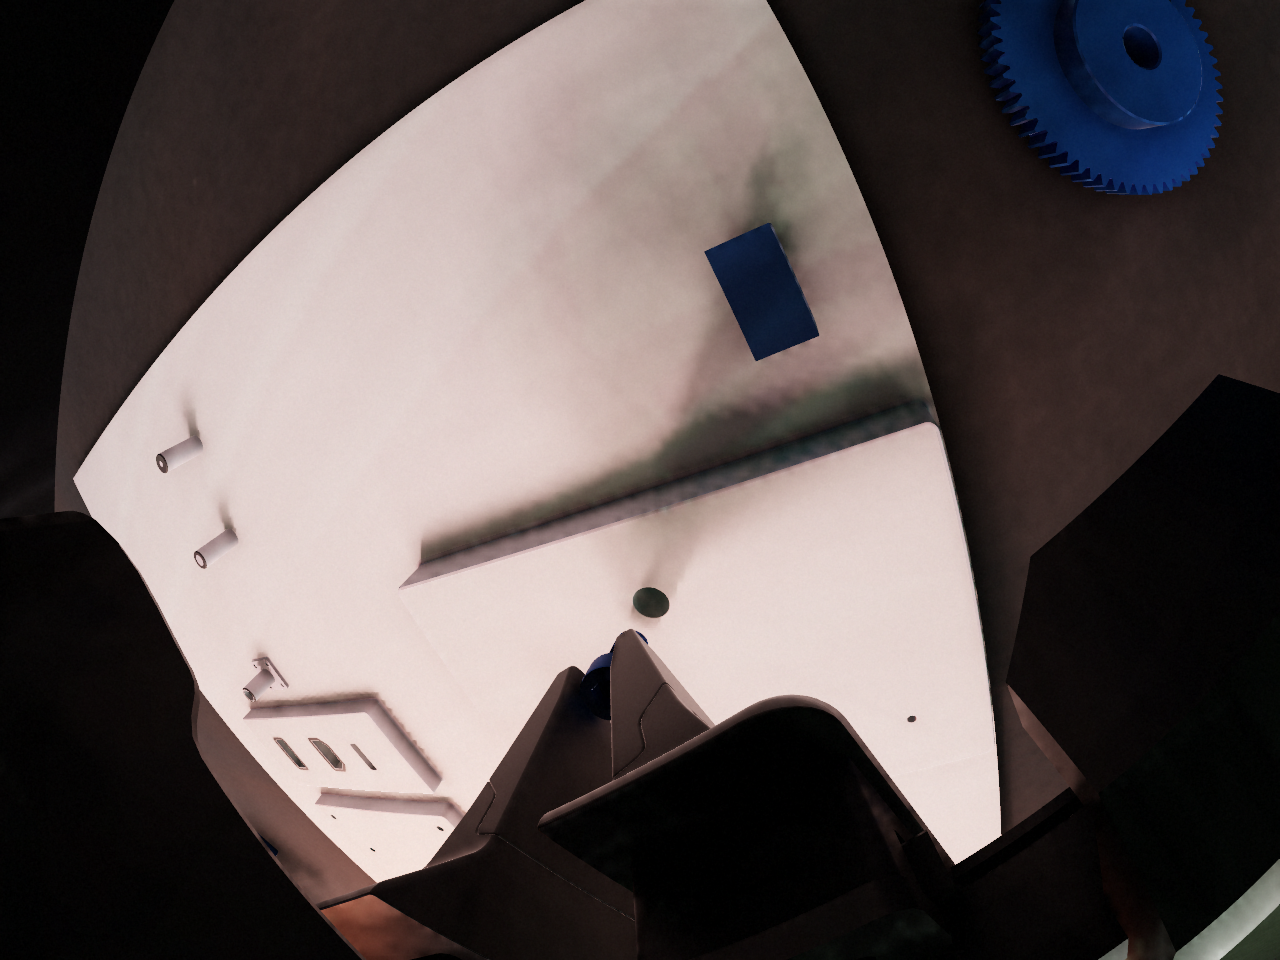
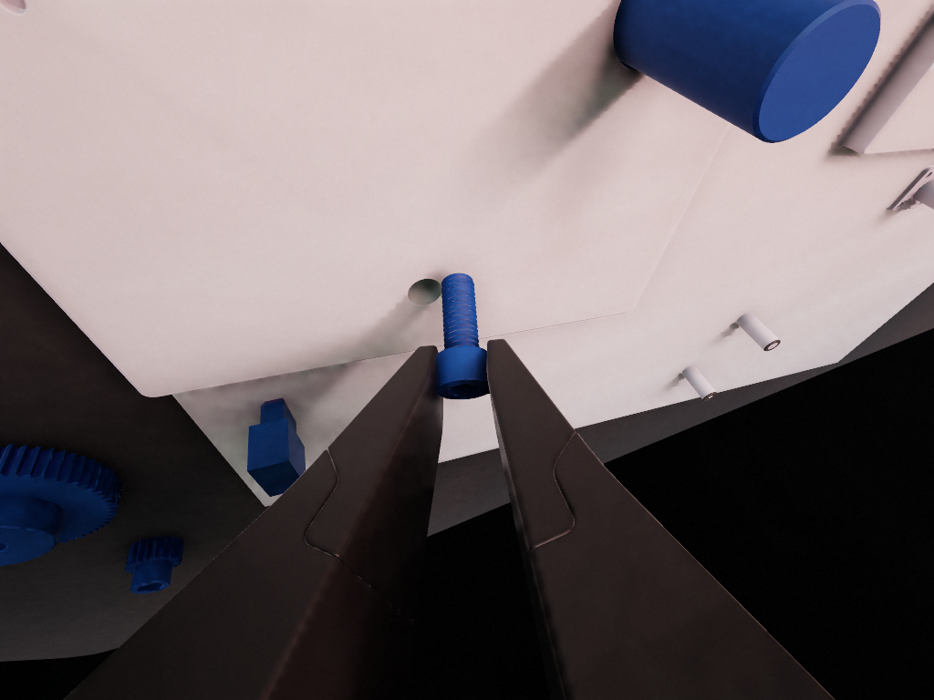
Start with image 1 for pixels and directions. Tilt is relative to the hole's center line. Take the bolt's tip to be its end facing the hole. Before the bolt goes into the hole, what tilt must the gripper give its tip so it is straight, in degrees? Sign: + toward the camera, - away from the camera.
+19°
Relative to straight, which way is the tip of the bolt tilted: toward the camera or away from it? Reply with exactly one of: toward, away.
away
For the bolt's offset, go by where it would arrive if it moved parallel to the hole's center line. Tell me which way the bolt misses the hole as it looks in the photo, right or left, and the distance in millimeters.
Left, 0.7 millimeters
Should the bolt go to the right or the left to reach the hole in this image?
The right
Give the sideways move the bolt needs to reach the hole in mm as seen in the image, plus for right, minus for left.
+0.7 mm
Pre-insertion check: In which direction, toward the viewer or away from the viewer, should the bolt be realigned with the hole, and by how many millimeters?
Toward the viewer, 9.8 mm
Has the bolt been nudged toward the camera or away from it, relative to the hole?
Away from it
